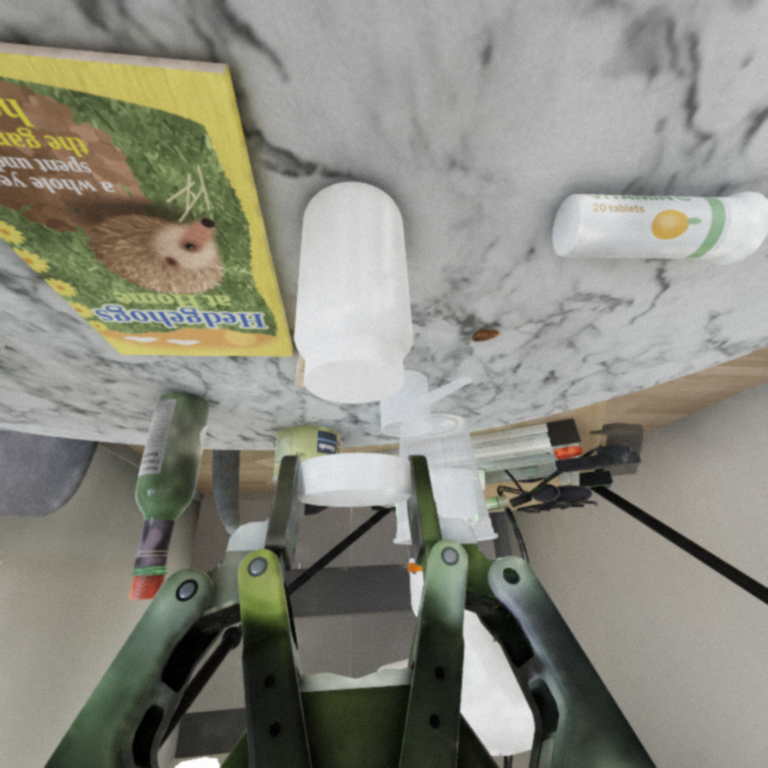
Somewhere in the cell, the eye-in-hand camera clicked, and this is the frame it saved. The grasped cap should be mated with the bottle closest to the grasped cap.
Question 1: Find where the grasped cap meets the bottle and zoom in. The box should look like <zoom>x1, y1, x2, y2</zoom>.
<zoom>200, 330, 410, 540</zoom>
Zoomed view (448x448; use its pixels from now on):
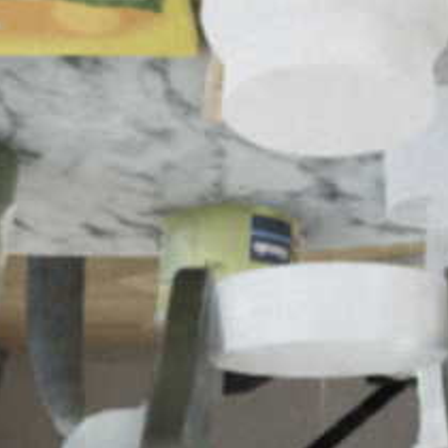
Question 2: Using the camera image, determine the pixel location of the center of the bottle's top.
[330, 115]
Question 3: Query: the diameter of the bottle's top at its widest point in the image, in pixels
215 px
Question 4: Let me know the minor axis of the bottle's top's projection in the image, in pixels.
95 px
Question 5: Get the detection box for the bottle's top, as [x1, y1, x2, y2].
[221, 62, 436, 157]
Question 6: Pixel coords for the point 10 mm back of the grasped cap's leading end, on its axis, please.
[332, 345]
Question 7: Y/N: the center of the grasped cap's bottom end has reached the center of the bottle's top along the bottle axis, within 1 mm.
no
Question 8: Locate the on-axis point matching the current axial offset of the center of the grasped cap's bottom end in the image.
[331, 269]
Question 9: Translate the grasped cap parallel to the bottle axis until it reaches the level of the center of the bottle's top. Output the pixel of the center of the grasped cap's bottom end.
[331, 149]
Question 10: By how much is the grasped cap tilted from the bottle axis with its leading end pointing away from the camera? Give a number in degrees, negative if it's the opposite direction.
-1
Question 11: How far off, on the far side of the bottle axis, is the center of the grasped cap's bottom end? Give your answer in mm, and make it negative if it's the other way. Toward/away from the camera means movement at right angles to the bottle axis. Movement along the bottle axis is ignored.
+16.6
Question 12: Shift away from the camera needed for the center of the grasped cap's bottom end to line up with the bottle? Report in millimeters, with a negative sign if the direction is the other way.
-16.6
